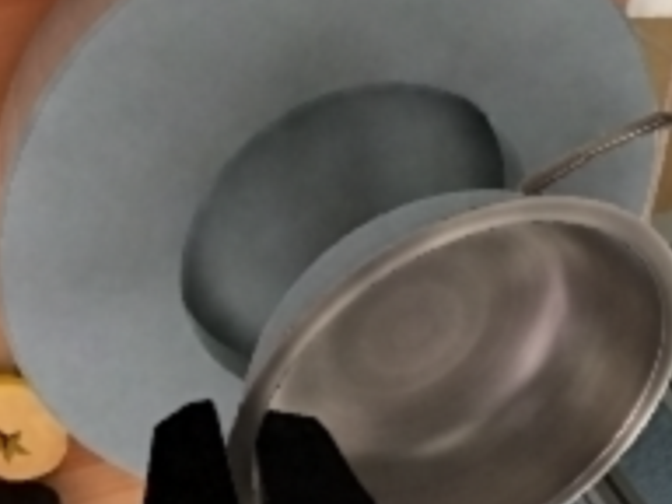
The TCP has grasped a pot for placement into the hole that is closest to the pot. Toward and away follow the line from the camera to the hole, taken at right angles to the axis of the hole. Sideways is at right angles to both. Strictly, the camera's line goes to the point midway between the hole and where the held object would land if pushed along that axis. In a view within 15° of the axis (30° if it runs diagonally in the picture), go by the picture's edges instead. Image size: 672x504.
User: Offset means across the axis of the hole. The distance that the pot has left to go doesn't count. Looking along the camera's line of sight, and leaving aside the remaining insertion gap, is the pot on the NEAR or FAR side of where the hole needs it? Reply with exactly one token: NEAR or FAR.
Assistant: FAR
